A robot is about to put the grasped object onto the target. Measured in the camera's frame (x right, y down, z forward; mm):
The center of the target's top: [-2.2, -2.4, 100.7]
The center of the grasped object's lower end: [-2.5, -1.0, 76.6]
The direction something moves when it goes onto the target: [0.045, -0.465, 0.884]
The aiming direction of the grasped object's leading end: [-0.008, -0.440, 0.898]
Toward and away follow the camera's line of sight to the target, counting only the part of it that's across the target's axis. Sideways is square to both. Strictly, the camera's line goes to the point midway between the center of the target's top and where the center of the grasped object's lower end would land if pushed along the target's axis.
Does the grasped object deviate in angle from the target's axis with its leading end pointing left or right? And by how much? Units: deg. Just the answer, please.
2.8° left
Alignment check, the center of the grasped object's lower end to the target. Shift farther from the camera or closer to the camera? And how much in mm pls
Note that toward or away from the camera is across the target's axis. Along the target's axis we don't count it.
9.9 mm farther
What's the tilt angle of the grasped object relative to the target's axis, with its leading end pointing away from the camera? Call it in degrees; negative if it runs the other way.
+2.1
